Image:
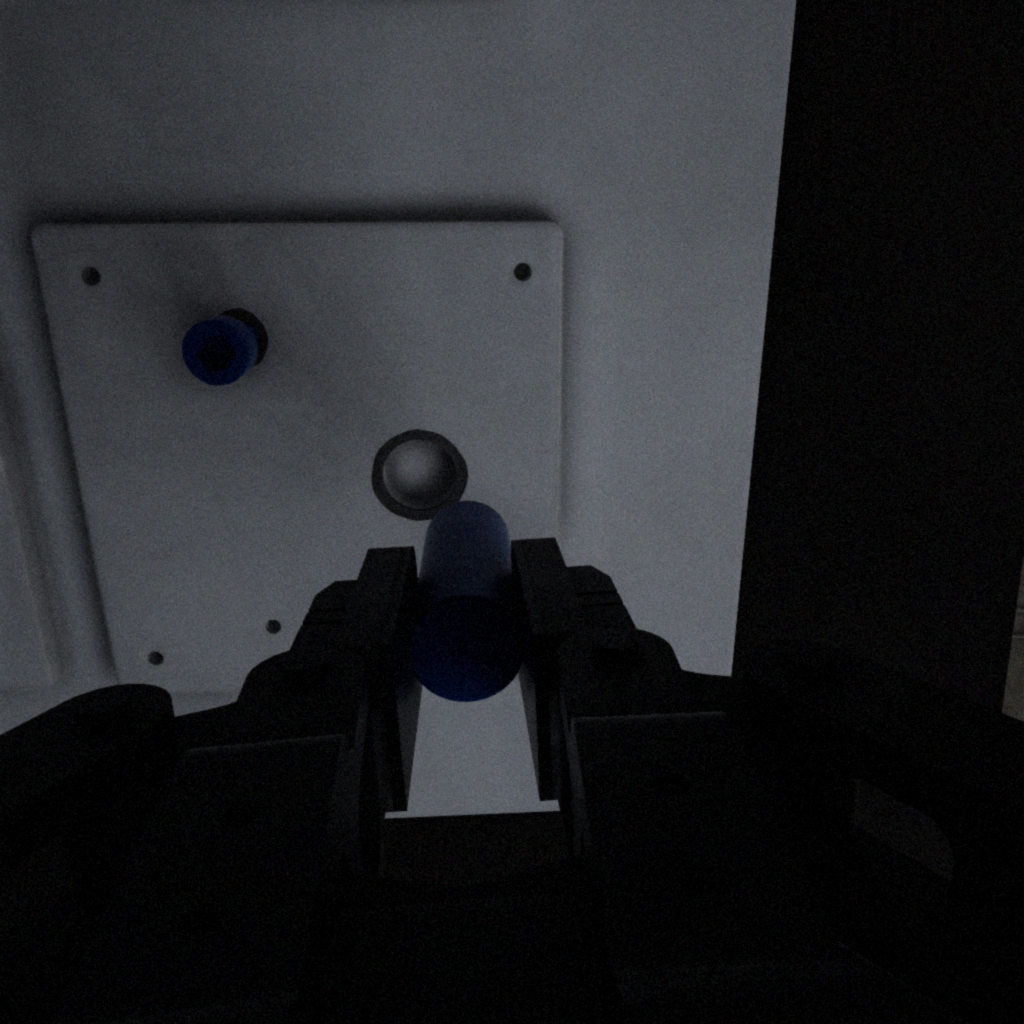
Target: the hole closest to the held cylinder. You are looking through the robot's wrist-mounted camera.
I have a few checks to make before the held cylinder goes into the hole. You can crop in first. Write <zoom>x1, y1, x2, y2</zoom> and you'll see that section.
<zoom>280, 390, 660, 770</zoom>
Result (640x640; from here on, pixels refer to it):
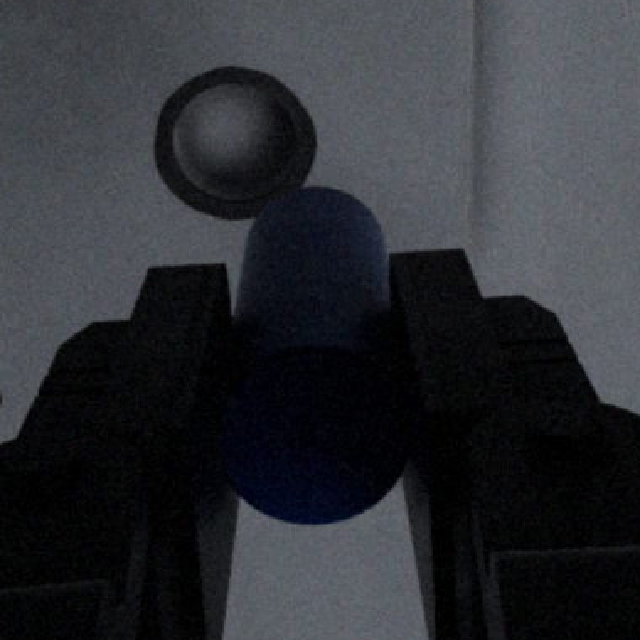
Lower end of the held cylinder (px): [315, 252]
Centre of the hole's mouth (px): [235, 144]
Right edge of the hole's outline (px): [298, 148]
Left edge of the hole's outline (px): [172, 139]
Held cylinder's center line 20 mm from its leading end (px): [314, 314]
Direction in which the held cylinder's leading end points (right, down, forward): [-0.05, -0.28, 0.96]

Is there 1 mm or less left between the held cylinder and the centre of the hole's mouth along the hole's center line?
No
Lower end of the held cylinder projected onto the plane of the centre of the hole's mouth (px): [314, 162]

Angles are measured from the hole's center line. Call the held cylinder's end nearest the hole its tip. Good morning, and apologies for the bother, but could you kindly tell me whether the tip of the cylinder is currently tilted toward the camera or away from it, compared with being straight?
Away

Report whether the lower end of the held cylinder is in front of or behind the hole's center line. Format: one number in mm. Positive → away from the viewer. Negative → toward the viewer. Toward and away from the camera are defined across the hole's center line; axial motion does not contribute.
1.8
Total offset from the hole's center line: 11.1 mm
